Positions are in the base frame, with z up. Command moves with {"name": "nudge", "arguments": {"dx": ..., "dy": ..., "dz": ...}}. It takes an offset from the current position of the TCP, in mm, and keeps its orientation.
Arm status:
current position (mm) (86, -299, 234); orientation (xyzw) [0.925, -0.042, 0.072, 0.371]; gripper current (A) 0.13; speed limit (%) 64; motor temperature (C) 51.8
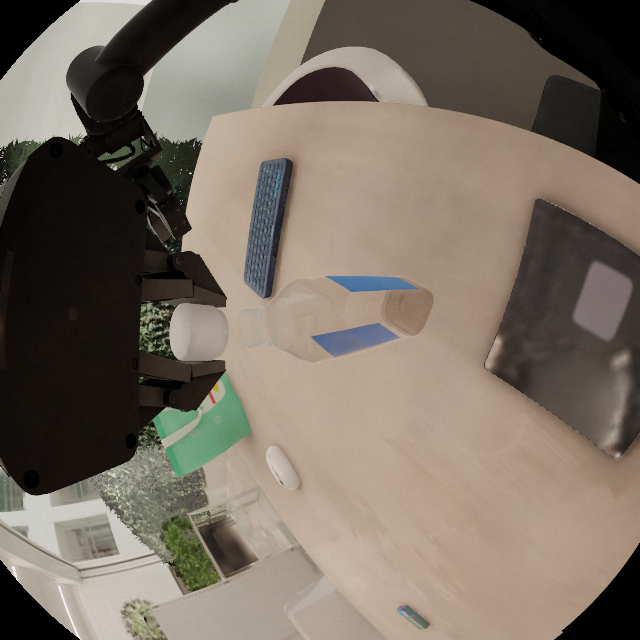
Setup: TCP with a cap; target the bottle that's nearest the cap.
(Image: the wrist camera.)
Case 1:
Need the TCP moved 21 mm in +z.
{"name": "nudge", "arguments": {"dx": 0, "dy": 0, "dz": 21}}
